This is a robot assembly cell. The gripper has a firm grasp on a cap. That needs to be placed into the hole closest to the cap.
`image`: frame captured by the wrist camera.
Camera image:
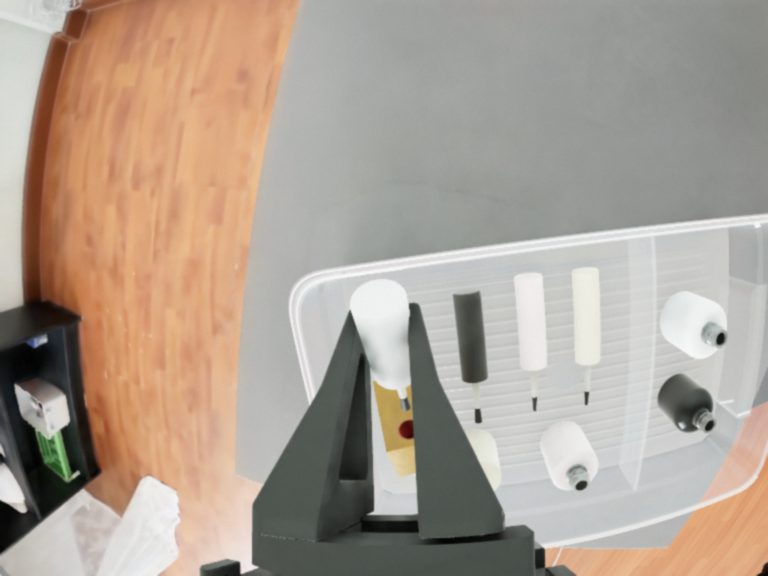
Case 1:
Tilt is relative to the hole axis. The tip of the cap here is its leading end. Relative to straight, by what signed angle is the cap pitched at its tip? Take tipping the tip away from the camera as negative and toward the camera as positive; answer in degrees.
-2°
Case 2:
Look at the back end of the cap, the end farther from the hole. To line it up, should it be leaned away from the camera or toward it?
Away
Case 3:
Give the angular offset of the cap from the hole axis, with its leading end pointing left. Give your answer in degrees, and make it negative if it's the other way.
1
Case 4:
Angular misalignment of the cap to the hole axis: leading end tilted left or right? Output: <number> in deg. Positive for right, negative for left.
-1
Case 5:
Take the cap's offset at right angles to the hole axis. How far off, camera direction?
2.5 mm too far from the camera.
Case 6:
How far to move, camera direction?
2.5 mm toward the camera.
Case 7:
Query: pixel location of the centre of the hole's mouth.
[409, 429]
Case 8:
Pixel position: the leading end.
[405, 406]
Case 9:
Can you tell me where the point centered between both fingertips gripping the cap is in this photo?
[386, 312]
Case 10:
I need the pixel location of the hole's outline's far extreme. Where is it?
[406, 420]
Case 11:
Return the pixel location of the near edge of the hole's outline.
[412, 437]
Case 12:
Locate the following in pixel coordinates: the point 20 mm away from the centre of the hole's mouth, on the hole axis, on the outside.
[402, 409]
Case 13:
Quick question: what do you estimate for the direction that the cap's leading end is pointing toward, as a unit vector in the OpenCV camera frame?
[0.17, 0.71, 0.68]
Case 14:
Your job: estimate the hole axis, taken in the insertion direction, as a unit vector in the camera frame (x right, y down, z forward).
[0.20, 0.73, 0.66]
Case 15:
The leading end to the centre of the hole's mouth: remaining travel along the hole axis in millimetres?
17.5 mm
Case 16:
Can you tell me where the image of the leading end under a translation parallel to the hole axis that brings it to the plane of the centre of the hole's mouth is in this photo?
[411, 424]
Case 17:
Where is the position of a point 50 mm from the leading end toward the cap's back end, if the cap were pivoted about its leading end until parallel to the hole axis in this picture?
[384, 338]
